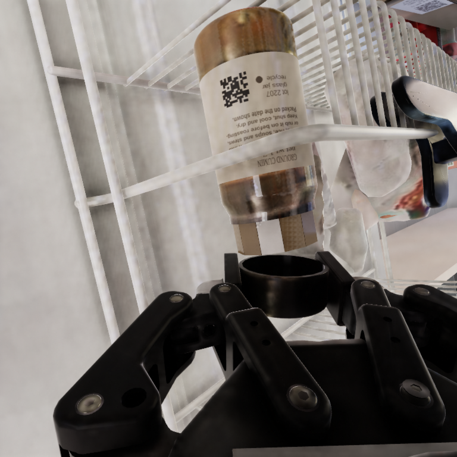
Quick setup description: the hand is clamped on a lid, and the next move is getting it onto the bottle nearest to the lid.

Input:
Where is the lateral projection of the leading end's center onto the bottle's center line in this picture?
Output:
[281, 265]
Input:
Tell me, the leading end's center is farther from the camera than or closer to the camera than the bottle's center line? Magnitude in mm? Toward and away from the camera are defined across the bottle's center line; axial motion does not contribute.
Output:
Can't tell exactly from this view: somewhere between 3.0 mm closer and 9.0 mm farther. A closer look or another angle would help.
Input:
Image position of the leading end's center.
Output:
[282, 264]
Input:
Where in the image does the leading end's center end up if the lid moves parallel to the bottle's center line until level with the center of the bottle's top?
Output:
[278, 244]
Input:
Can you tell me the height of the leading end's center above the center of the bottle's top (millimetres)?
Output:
10.2
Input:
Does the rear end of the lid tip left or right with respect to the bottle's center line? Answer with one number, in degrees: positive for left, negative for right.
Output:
11
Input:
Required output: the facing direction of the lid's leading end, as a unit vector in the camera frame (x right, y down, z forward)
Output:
[-0.01, -0.99, -0.15]
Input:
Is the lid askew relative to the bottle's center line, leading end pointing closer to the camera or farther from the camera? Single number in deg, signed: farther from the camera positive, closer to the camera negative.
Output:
-2
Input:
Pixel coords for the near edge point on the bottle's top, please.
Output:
[279, 253]
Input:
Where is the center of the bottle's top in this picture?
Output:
[277, 245]
